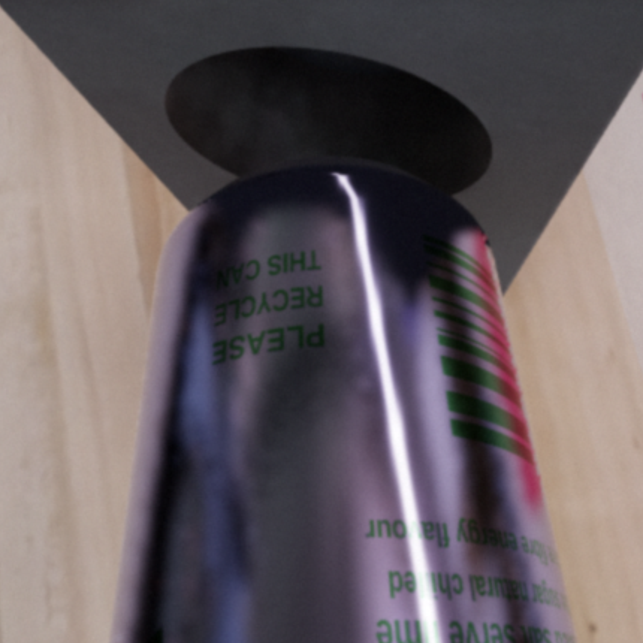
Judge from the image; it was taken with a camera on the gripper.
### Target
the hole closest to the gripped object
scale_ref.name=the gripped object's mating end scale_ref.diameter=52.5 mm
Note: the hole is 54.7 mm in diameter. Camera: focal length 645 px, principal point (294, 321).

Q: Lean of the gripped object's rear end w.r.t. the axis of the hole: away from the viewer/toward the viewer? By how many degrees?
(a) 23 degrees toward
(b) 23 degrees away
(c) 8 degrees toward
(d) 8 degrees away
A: a
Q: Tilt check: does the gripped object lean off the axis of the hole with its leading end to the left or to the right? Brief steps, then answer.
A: Leading end at (322, 253)
50 mm back along its center line: (335, 571)
If it were straight, that would be at (265, 565)
The difference has a component of 60.7 px to the right
At about 7.22 px/mm, that's 60.7 / 7.22 = 8.4 mm
Its rear end leans asin(8.4 / 50) = 10° that way, so its leading end points to the left
Answer: left
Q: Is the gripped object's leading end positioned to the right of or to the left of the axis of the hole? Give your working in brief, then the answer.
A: Leading end at (322, 253), hole at (325, 144)
Gap along the axis ≈ 18.7 mm
Pushed straight in, it lands at (341, 149)
Its miss has a component of 17.0 px to the right
Scale that way ≈ 5.88 px/mm
Offset = 17.0 / 5.88 = 2.9 mm
Answer: right
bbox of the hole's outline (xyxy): [165, 47, 491, 206]
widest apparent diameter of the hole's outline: 332 px
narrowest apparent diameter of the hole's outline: 149 px
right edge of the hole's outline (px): (484, 174)
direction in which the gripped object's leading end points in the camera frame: [-0.01, -0.84, 0.54]
